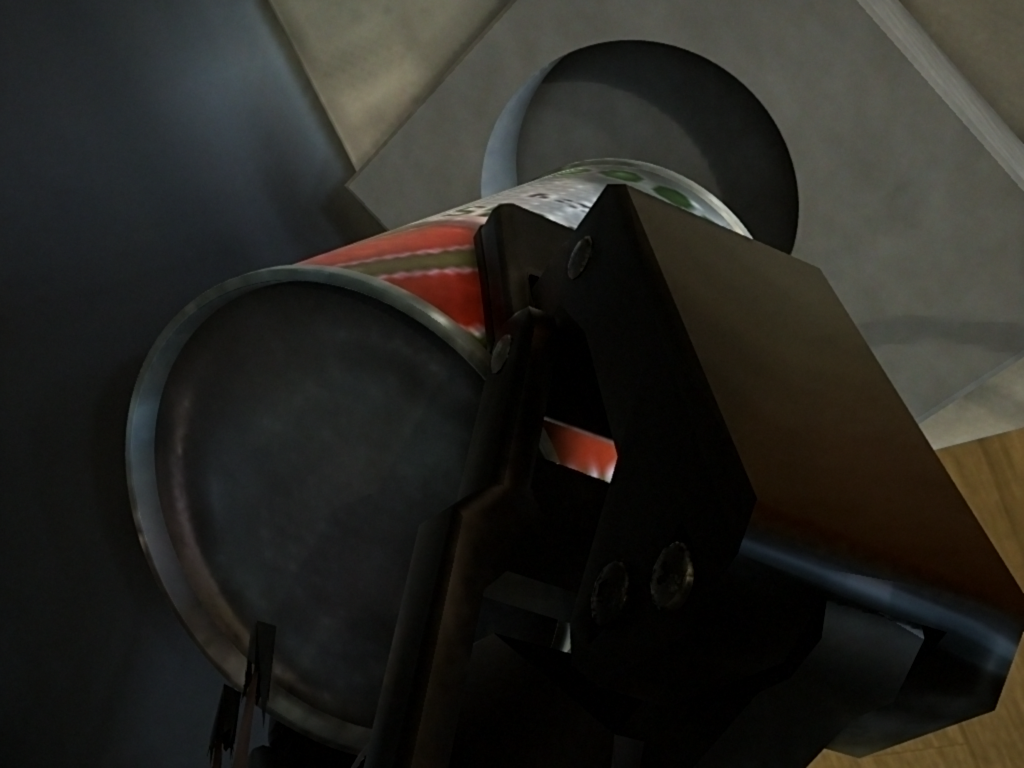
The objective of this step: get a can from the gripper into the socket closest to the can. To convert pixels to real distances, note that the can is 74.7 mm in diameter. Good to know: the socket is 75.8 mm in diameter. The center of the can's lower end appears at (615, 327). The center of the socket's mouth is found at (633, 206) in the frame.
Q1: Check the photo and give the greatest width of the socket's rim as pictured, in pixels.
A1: 325 px
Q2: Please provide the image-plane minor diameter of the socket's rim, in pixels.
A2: 306 px
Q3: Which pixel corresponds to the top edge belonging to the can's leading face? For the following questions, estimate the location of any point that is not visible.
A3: (630, 159)
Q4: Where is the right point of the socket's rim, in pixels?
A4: (798, 224)
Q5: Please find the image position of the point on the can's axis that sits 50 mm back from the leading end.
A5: (520, 394)
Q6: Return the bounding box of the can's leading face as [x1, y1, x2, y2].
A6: [467, 158, 783, 483]
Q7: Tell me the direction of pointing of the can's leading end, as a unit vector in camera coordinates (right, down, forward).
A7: [0.43, -0.29, 0.85]
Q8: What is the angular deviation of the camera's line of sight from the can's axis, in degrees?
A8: 26°
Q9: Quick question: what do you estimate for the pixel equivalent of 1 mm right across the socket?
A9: 4.2
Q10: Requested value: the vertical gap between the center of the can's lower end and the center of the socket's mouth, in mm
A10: 24 mm
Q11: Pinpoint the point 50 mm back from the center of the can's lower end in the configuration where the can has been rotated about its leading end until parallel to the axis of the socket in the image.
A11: (546, 428)
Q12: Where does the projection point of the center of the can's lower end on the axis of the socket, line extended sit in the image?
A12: (605, 239)
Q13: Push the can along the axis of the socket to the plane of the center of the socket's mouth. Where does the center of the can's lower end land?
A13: (642, 289)
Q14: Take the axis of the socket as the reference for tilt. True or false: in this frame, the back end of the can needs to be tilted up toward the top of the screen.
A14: False
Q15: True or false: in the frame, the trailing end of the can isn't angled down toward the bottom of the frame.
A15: True
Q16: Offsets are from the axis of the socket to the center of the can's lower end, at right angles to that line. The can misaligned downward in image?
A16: Yes
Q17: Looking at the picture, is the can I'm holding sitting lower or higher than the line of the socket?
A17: lower
